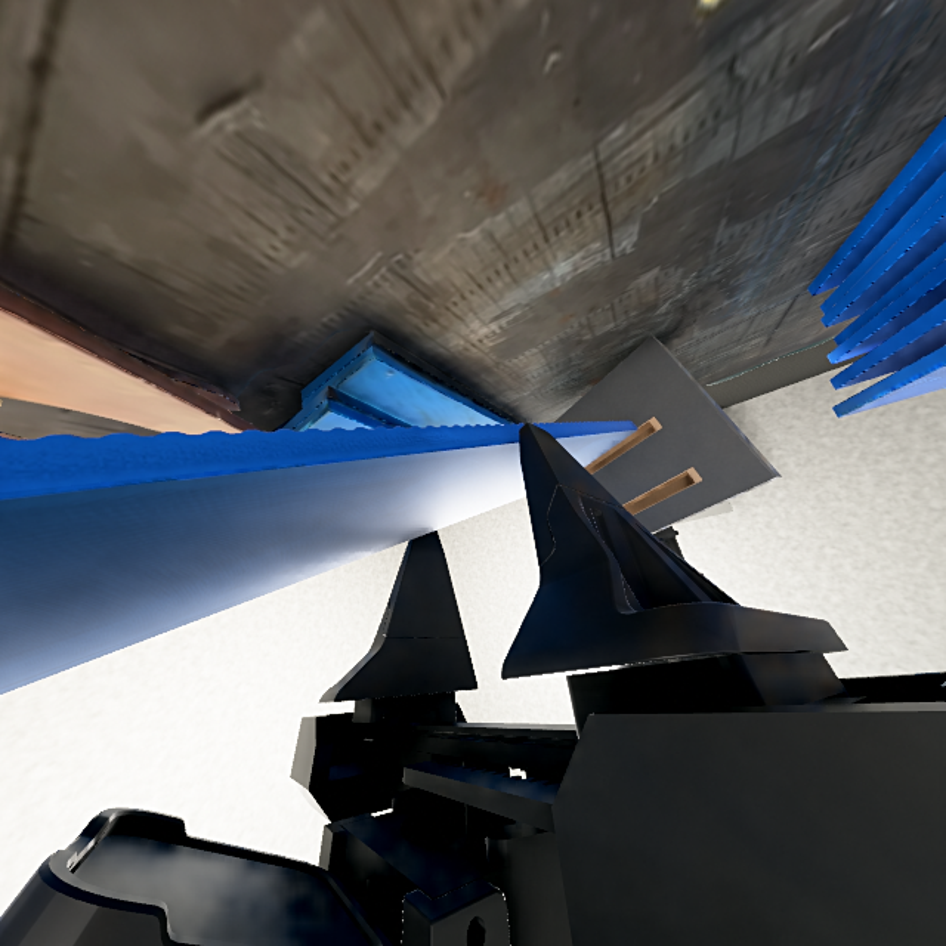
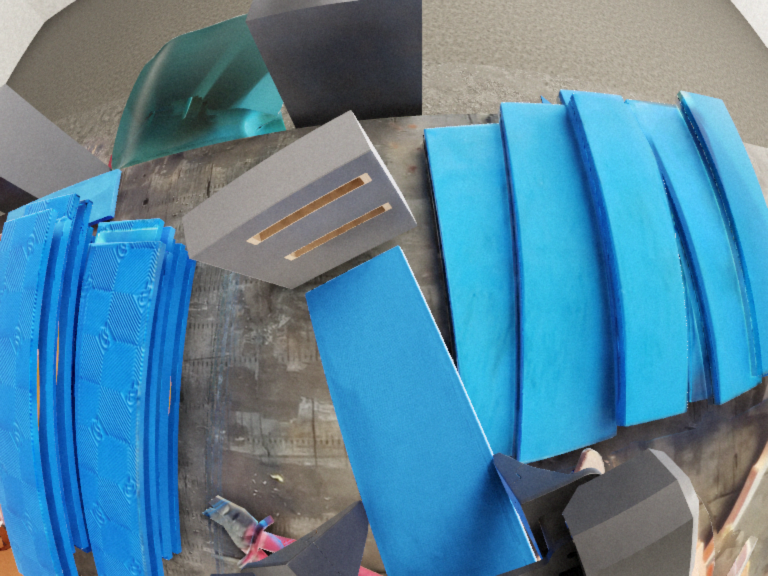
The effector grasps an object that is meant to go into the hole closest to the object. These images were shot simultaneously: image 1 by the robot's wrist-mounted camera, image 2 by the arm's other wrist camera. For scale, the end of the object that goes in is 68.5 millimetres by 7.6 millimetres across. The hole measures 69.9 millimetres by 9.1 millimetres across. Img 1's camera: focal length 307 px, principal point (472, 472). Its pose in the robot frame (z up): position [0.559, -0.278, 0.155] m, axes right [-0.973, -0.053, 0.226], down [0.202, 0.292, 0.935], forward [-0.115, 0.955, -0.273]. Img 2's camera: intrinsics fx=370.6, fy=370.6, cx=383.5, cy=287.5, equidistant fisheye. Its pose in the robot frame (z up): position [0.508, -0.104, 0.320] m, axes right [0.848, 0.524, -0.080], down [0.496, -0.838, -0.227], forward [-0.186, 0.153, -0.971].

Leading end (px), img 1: (594, 454)
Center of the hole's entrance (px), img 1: (612, 453)
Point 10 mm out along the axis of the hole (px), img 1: (606, 452)
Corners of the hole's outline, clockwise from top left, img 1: (575, 472), (649, 420), (656, 430), (581, 481)
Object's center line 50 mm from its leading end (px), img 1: (563, 462)
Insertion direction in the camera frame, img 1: [0.75, 0.01, 0.66]
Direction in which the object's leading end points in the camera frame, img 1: [0.68, -0.15, 0.72]
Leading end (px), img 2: (352, 270)
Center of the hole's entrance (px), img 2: (336, 232)
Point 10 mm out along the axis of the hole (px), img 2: (341, 245)
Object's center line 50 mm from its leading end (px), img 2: (377, 343)
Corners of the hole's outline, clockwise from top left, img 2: (289, 254), (382, 205), (385, 210), (296, 257)
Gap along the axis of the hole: 29 mm
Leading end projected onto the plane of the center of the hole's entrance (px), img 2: (336, 231)
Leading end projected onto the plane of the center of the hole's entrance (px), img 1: (612, 455)

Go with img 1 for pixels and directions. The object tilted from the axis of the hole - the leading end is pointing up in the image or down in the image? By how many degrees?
Up, 7.9°

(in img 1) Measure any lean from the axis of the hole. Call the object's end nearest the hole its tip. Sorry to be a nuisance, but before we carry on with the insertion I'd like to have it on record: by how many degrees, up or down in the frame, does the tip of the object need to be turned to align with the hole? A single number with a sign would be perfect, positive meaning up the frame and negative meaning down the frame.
-7.9°

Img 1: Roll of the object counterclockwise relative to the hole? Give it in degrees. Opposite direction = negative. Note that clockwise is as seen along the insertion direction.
0.0

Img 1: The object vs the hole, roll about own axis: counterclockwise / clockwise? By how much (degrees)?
0.0°

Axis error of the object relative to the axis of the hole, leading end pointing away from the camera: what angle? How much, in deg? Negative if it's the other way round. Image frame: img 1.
7.2

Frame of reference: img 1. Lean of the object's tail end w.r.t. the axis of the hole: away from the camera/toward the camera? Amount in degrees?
Toward, 7.2°
